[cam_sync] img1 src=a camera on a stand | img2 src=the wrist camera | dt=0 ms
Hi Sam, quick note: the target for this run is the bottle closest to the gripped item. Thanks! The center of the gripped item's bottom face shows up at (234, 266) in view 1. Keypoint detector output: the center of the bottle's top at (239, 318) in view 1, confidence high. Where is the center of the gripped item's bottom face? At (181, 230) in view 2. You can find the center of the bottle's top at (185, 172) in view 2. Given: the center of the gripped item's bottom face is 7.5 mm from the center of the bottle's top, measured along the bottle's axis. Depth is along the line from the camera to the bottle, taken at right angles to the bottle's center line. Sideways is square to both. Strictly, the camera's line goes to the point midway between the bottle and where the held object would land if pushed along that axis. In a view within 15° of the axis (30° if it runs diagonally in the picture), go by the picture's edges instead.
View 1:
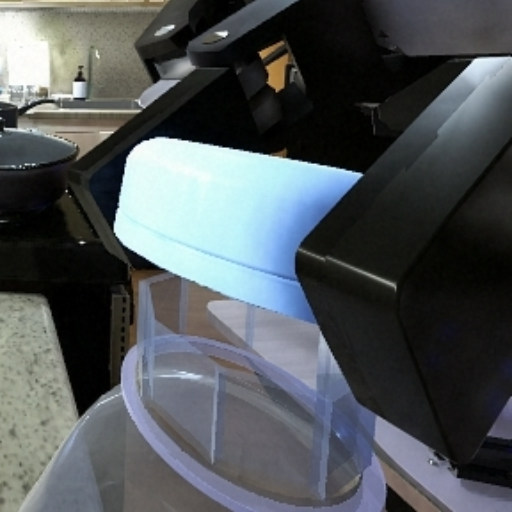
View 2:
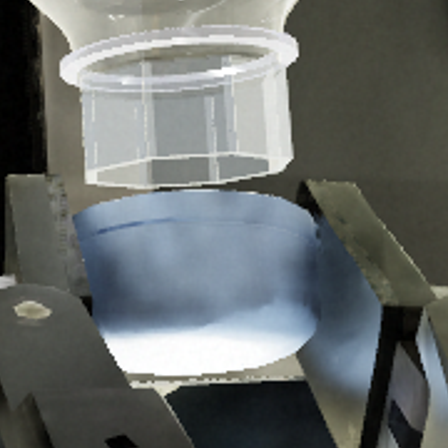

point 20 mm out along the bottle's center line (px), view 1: (246, 183)
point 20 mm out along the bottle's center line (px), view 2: (195, 328)
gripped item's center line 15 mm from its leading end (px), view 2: (187, 344)
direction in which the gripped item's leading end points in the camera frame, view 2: [0.02, -0.95, 0.32]
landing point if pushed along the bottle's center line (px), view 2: (178, 173)
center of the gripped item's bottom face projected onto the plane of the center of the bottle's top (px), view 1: (231, 315)
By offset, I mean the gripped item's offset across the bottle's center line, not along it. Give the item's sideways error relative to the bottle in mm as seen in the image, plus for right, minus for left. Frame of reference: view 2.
-0.9 mm
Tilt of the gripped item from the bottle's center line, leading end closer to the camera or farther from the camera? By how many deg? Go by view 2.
farther, 12.5°
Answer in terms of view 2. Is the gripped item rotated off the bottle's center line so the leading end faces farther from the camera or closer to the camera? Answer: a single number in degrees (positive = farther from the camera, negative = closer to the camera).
12.5
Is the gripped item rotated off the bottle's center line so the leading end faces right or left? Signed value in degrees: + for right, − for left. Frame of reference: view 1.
-4.8
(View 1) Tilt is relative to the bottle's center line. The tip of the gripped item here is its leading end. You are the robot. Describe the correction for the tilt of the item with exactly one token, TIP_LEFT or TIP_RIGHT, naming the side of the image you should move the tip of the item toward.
TIP_RIGHT
